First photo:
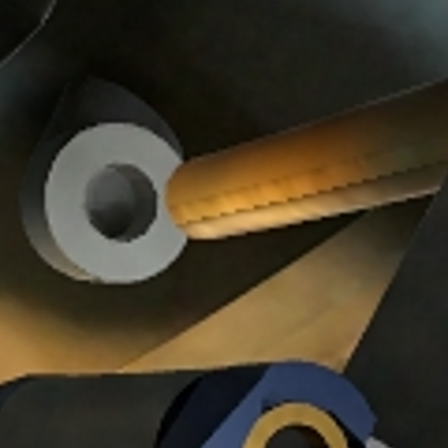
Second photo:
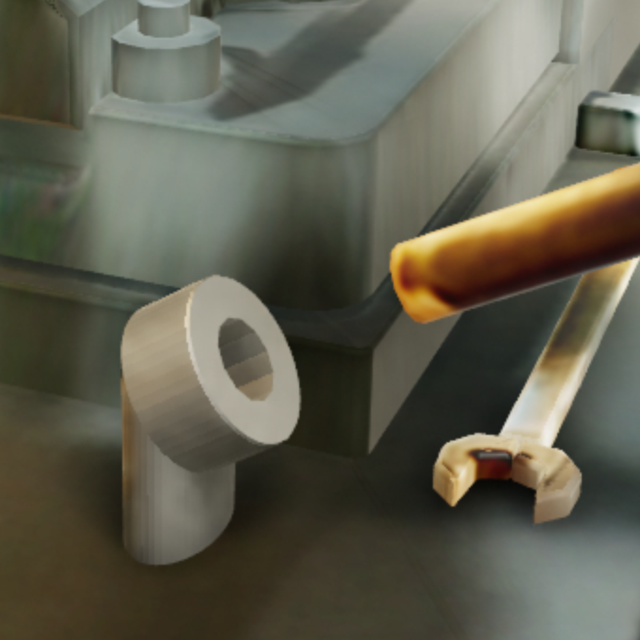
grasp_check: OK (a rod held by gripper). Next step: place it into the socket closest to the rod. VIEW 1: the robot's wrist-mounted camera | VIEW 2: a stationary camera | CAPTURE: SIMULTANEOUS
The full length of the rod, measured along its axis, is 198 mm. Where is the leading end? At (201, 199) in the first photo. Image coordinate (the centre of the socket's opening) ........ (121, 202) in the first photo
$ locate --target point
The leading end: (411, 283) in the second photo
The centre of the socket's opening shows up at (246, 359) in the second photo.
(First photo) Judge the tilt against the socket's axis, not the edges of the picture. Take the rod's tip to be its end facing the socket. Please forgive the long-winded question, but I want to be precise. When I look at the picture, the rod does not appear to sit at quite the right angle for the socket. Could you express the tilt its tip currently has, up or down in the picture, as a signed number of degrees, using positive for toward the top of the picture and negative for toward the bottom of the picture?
-4°
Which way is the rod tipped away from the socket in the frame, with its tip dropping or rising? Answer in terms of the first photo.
dropping
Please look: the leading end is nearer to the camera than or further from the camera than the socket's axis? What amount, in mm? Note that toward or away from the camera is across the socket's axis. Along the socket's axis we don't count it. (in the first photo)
nearer, 0.1 mm
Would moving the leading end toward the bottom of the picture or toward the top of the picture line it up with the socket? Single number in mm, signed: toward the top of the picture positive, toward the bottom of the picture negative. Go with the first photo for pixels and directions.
0.6
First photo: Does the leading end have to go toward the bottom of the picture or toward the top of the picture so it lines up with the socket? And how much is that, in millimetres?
up, 0.6 mm
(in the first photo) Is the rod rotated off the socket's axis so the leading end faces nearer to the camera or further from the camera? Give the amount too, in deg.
nearer, 4°
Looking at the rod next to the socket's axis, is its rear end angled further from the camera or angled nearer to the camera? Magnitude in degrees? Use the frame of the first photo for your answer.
further, 4°
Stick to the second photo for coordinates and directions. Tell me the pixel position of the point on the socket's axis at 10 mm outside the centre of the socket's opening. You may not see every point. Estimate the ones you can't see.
(294, 337)
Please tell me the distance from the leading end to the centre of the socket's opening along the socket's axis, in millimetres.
33.2 mm
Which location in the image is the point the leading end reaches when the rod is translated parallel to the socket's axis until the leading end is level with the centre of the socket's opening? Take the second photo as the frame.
(243, 357)
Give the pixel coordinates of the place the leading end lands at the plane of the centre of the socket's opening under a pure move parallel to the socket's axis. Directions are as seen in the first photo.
(121, 205)
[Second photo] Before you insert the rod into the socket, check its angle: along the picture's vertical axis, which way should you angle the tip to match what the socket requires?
Down
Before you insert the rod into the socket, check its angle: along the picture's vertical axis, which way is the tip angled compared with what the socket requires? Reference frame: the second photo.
Up
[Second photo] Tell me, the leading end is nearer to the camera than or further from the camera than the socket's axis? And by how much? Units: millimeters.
nearer, 0.4 mm
